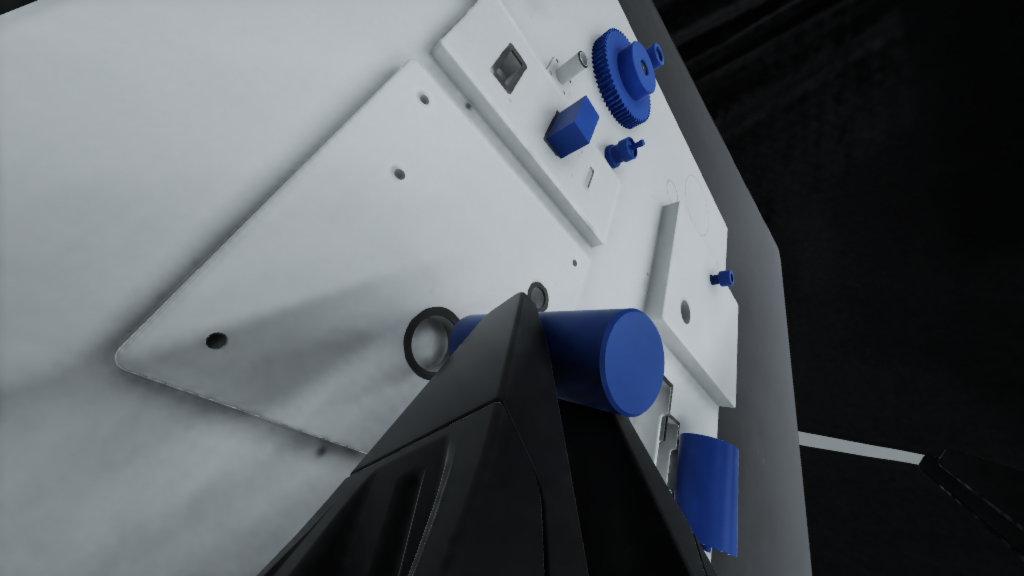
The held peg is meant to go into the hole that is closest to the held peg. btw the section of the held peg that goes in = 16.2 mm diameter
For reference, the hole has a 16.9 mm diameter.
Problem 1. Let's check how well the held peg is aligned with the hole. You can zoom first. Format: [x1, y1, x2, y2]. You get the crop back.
[300, 136, 740, 576]
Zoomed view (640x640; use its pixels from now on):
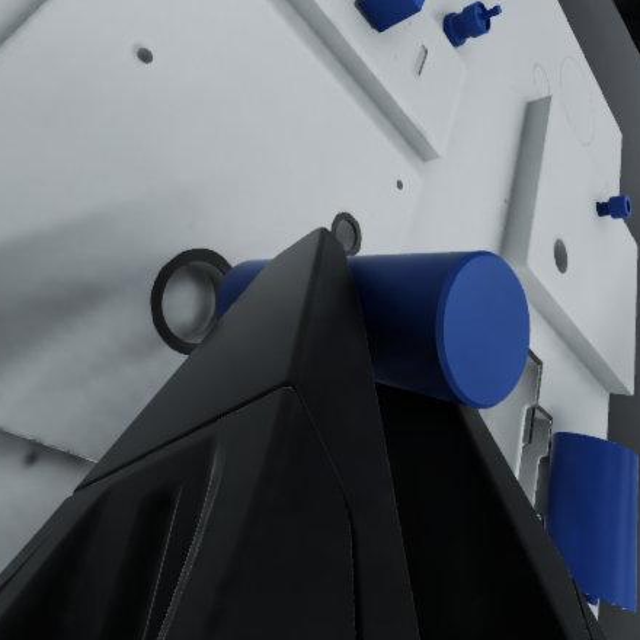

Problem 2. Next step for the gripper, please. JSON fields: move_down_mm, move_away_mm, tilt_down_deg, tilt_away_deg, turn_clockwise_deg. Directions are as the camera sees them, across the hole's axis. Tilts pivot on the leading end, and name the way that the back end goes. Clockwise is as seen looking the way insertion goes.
{"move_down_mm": -0.3, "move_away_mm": -1.8, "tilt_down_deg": -3, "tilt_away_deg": 7, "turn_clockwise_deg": 0}

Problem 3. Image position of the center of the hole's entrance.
[200, 301]

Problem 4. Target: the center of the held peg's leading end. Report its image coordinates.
[254, 302]

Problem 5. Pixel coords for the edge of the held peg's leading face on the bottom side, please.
[252, 346]

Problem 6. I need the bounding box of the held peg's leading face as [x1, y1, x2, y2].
[214, 259, 289, 346]

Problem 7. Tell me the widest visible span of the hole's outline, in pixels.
83 px

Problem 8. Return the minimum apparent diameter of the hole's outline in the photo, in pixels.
72 px

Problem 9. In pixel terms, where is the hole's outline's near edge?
[161, 301]

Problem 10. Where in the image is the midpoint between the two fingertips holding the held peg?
[338, 284]

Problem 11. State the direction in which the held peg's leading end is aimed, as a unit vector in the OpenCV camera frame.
[-0.59, 0.09, 0.81]

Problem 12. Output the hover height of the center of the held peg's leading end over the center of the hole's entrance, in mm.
17 mm

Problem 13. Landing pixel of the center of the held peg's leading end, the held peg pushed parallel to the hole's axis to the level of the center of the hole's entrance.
[207, 303]

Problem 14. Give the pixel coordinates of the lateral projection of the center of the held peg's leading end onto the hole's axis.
[246, 300]
